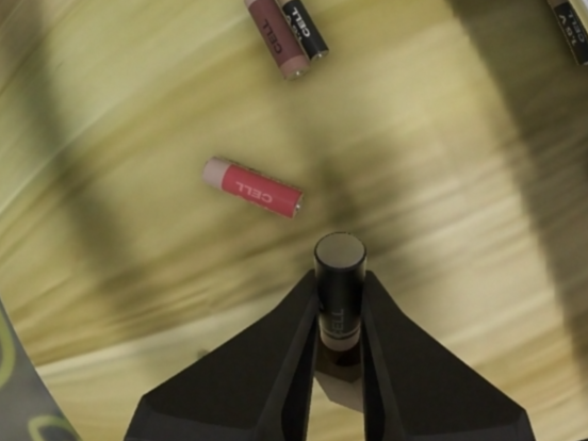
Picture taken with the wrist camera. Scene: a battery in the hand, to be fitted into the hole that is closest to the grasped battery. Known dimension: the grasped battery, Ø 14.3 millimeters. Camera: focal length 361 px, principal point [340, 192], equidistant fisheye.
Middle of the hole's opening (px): [348, 343]
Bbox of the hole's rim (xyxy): [322, 321, 374, 366]
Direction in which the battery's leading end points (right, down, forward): [0.00, 0.77, 0.64]
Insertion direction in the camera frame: [0.20, 0.80, 0.57]
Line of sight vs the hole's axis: 31.8 degrees
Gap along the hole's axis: 0.8 mm
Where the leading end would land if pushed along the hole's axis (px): [340, 337]
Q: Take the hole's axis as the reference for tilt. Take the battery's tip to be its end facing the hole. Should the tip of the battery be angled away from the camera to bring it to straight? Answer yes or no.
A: no
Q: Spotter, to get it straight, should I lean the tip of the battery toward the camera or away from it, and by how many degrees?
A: Toward the camera, 7.3°
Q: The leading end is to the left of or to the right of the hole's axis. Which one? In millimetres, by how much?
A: Left, 1.8 mm
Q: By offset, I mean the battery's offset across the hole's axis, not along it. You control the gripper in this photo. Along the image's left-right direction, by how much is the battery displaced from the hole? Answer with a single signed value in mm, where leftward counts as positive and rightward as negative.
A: +1.8 mm
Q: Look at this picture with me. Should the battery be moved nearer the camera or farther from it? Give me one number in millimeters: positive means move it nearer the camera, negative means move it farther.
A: +3.9 mm
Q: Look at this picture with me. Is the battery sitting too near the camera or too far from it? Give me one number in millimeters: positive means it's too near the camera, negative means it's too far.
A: -3.9 mm
